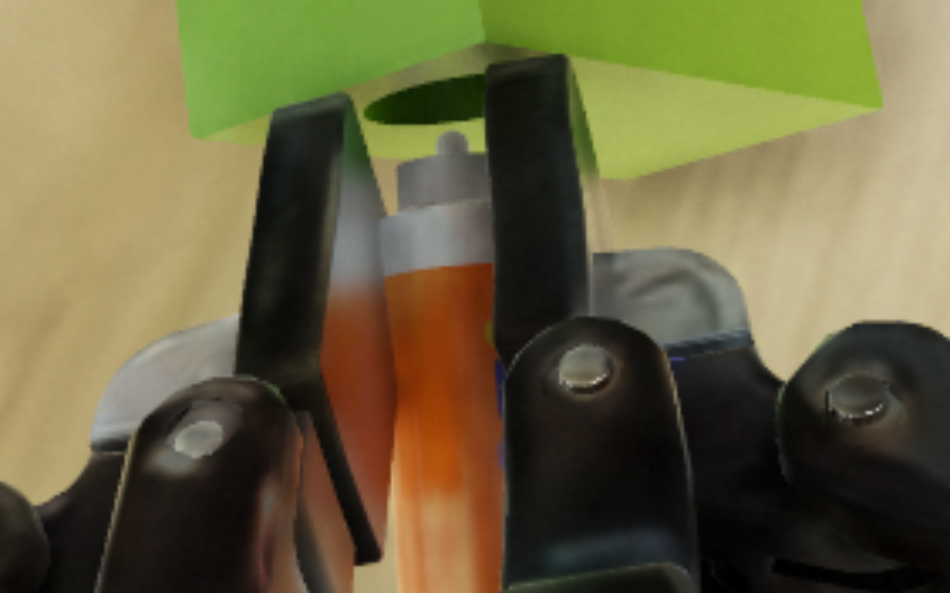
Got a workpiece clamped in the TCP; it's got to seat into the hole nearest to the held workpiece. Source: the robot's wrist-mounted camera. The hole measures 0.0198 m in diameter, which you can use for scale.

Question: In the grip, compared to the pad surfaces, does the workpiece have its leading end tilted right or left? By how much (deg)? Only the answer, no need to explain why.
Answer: Right, 4°
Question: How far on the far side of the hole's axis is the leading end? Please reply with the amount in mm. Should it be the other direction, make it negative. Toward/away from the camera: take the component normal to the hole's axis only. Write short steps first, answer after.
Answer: Leading end at (451,130), hole at (464,99)
Gap along the axis ≈ 3.8 mm
Pushed straight in, it lands at (445,90)
Its miss has a component of 11.8 px towards the camera
Scale that way ≈ 2.32 px/mm
Offset = 11.8 / 2.32 = 5.1 mm
Answer: -5.1
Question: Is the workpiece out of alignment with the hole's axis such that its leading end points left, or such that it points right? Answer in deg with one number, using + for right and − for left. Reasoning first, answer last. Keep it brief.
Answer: Leading end at (451,130)
30 mm back along its center line: (478,464)
If it were straight, that would be at (501,462)
The difference has a component of 22.4 px left
At about 11.32 px/mm, that's 22.4 / 11.32 = 2.0 mm
Its back end leans asin(2.0 / 30) = 4° that way, so its leading end points right
Answer: 4
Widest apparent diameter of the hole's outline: 205 px
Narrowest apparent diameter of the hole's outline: 45 px
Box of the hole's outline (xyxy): [362, 71, 565, 125]
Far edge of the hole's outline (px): (467,120)
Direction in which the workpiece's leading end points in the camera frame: [-0.08, -0.94, 0.32]
